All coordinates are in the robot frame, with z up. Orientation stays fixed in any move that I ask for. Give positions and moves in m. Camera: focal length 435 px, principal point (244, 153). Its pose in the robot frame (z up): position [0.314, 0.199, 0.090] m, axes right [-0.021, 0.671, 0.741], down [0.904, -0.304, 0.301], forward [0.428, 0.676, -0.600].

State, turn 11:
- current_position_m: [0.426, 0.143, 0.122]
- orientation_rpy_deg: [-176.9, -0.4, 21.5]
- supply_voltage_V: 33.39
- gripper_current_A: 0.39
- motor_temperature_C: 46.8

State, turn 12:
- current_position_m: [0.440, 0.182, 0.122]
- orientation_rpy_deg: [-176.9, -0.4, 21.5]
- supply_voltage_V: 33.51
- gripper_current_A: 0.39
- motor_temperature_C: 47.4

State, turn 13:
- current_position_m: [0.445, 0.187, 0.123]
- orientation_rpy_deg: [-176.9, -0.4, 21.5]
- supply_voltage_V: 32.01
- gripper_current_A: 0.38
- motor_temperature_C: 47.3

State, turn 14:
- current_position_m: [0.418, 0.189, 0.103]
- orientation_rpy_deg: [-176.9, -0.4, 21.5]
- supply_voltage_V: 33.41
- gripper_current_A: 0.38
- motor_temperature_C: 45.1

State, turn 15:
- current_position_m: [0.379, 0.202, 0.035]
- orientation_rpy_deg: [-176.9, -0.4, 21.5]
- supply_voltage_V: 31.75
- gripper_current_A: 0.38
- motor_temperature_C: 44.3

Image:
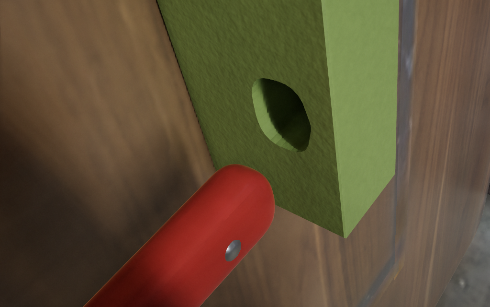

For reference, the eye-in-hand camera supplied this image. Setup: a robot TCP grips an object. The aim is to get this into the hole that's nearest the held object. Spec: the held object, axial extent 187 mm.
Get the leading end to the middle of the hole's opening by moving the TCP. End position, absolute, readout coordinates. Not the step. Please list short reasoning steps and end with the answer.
Now at [0.379, 0.202, 0.035]
Move by [-0.009, 0.015, -0.007]
x: 0.379 - 0.009 = 0.370
y: 0.202 + 0.015 = 0.217
z: 0.035 - 0.007 = 0.028
Final answer: [0.370, 0.217, 0.028]
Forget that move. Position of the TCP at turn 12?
[0.440, 0.182, 0.122]
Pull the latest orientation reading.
[-176.9, -0.4, 21.5]
